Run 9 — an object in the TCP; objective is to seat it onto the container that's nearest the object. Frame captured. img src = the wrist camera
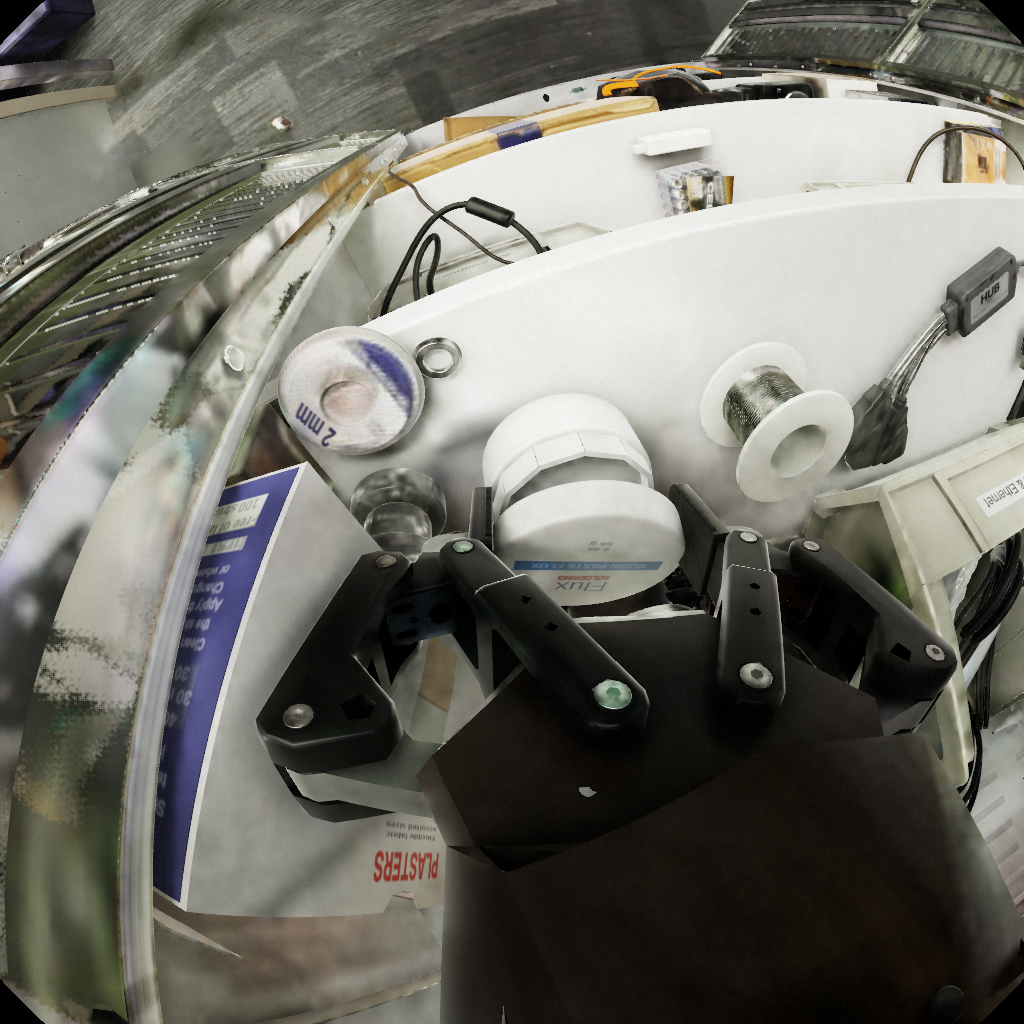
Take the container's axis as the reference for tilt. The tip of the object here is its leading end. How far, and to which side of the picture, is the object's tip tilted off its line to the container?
9° to the right
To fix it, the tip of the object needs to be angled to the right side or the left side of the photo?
It needs to be angled to the left side.
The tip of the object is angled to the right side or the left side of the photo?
It is angled to the right side.
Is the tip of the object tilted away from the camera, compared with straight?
No
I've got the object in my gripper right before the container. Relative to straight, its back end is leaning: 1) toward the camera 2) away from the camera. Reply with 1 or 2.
2
